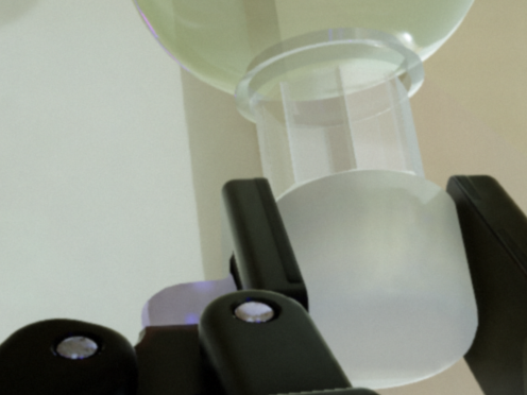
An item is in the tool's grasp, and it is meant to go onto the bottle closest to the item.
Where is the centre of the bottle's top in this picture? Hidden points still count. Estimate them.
(347, 197)
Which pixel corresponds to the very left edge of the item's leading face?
(258, 241)
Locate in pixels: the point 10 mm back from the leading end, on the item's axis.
(366, 288)
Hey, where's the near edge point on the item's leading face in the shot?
(347, 170)
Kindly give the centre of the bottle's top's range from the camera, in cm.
17.5 cm
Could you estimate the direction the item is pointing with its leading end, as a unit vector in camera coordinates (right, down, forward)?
[0.01, -0.78, 0.63]
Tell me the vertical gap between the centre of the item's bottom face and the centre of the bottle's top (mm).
5
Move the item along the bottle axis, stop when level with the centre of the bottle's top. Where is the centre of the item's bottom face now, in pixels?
(351, 197)
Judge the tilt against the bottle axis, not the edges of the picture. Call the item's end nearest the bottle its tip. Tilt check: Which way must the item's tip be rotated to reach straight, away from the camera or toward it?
The tip must be rotated 15.7° toward the camera.
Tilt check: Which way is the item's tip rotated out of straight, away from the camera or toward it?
The tip is rotated 15.7° away from the camera.
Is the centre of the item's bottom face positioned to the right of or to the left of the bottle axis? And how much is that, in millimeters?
1 mm right
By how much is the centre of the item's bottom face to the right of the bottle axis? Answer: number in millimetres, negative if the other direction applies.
1
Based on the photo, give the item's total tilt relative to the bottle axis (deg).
15.7
